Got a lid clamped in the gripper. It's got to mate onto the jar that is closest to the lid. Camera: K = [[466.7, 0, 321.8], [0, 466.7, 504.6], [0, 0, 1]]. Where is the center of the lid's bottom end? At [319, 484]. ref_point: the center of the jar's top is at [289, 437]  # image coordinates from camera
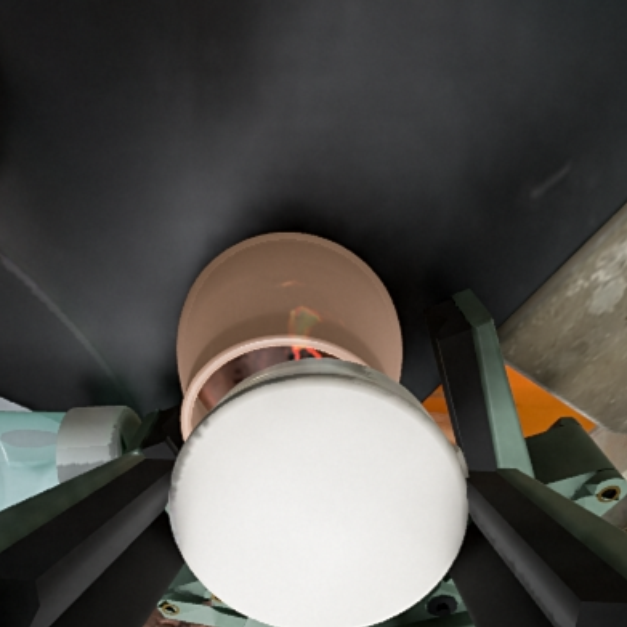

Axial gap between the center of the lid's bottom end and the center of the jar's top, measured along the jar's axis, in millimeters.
11 mm
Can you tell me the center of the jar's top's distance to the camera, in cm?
11.0 cm
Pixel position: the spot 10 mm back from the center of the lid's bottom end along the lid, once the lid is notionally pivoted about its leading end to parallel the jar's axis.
[321, 516]
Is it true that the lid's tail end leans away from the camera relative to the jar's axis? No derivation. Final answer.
No
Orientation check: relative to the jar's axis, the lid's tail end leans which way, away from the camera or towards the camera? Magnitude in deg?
16° towards
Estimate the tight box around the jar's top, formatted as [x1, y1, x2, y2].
[179, 336, 394, 508]
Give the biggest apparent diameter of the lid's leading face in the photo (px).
251
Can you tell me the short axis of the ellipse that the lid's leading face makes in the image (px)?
223
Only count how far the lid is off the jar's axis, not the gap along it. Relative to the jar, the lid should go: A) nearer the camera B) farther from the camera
A
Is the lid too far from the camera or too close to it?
Too far from the camera, by 5 mm.
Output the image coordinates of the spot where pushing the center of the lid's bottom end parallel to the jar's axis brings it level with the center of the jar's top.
[318, 454]
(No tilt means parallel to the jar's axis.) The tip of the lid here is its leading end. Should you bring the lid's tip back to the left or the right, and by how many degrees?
The left, 3°
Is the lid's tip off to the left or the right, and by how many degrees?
The right, 3°
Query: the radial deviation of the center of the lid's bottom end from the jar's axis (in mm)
9
